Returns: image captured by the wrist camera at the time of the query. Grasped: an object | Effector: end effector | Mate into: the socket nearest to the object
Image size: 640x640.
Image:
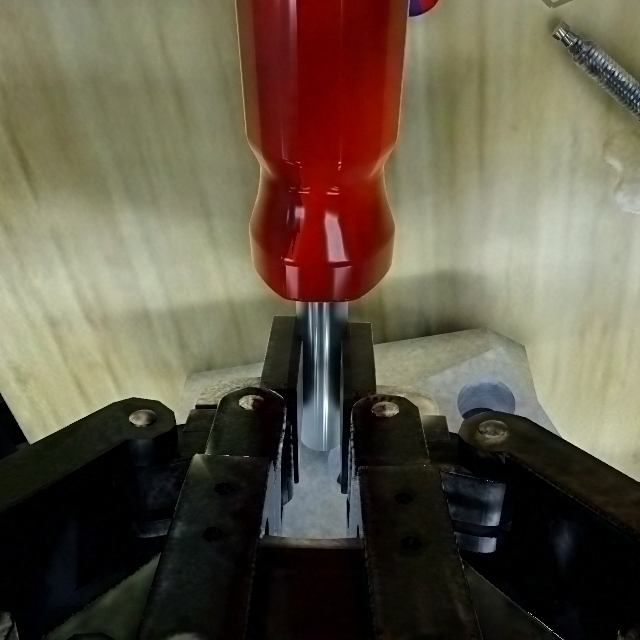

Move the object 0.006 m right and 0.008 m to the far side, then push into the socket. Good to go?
No. That move goes the wrong way. Tilt the object's tail end 12° left and 17° to the near side, pivoting on its leading end. Shift the object 0.006 m right and 0.008 m to the near side. Then slide it straight in.

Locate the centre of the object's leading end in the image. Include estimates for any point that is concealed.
(321, 435)

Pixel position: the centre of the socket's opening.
(356, 460)

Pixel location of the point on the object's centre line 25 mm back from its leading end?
(321, 360)

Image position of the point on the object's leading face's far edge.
(316, 420)

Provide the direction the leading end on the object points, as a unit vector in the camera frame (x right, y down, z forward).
[0.00, 0.78, 0.62]

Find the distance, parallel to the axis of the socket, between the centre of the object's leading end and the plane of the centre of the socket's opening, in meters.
0.003 m

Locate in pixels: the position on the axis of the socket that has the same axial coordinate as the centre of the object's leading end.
(355, 456)

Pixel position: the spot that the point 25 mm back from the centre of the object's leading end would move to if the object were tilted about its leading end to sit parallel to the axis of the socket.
(307, 390)

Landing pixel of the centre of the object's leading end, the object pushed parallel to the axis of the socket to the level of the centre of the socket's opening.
(323, 439)
